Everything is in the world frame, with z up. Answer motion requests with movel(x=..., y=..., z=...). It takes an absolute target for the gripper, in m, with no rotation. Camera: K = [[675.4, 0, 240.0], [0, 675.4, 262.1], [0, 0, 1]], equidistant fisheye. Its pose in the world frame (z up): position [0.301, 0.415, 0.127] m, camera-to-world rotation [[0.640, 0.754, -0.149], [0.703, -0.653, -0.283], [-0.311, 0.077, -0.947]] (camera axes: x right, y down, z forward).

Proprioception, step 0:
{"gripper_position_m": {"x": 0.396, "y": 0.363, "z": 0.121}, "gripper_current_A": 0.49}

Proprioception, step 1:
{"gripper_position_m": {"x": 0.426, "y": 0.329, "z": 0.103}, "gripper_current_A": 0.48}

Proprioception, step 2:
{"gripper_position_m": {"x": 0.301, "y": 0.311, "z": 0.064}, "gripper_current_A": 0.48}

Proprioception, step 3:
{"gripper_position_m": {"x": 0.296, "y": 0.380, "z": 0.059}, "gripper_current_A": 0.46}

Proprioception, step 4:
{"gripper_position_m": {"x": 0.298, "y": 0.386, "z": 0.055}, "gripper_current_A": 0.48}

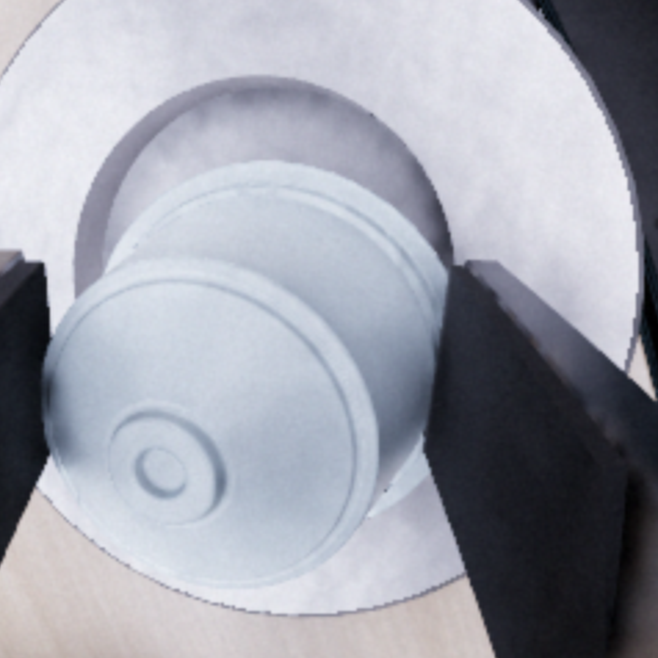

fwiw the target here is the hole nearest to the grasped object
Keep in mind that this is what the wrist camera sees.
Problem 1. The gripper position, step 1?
{"x": 0.426, "y": 0.329, "z": 0.103}

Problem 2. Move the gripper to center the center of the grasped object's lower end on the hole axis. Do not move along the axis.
movel(x=0.287, y=0.389, z=0.055)

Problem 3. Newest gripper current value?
0.48 A

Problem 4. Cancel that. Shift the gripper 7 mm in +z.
movel(x=0.298, y=0.386, z=0.062)
